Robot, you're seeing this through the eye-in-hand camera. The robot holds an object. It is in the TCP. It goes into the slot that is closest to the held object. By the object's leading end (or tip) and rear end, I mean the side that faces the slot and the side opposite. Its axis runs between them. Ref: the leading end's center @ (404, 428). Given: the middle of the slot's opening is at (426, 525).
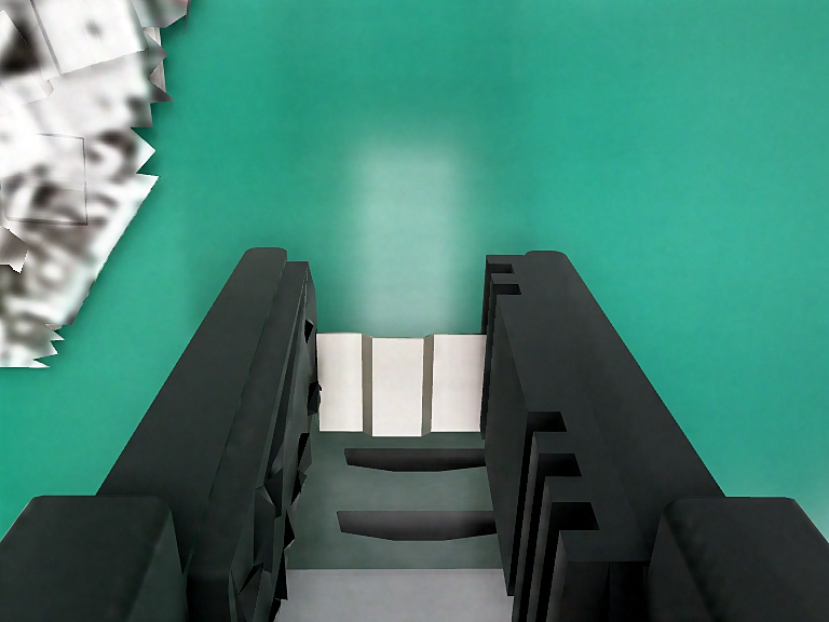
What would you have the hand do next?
Shift the object 2.4 mm right and 0.5 mm away from the camera. Then guide it straight in.
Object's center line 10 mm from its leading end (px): (406, 333)
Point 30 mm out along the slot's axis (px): (434, 248)
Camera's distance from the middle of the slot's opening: 8.0 cm

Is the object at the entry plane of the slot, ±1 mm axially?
No
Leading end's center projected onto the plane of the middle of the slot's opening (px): (403, 528)
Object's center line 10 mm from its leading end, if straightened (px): (406, 334)
